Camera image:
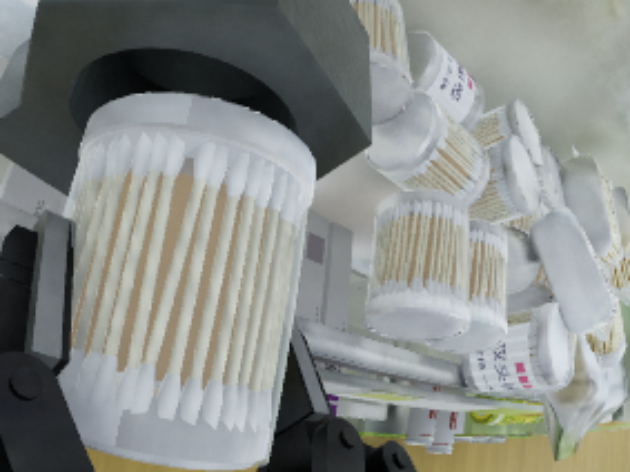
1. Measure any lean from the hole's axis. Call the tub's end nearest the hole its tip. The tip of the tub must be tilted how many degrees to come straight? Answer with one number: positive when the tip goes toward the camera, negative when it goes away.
-5°
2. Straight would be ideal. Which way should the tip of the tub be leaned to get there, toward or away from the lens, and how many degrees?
Away from the lens, 5°
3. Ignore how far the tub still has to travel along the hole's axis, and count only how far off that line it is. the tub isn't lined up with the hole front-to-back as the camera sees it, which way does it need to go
forward, toward the camera
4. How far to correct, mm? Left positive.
6.5 mm
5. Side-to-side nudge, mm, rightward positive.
-6.5 mm
